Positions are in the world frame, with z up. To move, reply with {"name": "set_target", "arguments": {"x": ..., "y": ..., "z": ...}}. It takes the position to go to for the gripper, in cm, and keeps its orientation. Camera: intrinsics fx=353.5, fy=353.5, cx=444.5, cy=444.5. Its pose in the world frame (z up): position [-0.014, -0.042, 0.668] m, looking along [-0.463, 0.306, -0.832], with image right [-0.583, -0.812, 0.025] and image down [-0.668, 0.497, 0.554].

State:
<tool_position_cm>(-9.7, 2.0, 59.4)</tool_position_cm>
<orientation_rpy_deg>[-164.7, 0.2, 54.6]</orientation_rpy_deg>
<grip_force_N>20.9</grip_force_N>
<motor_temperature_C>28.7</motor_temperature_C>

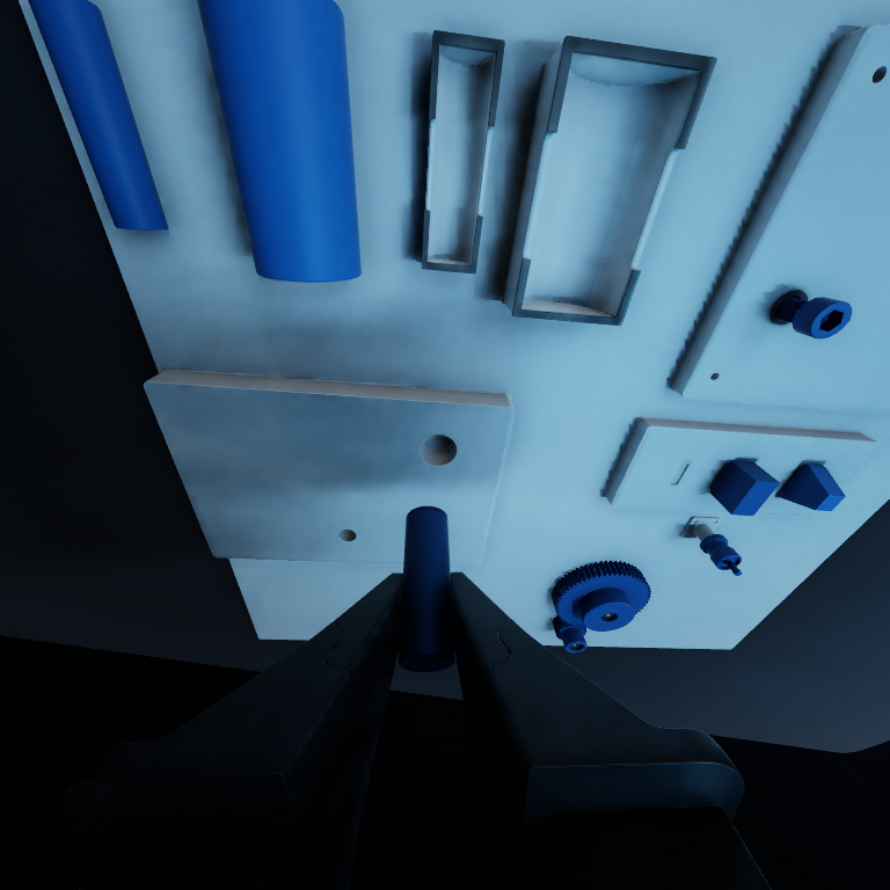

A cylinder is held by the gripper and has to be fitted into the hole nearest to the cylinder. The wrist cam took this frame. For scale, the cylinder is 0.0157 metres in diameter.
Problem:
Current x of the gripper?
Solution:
-9.7

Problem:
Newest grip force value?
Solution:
20.9 N
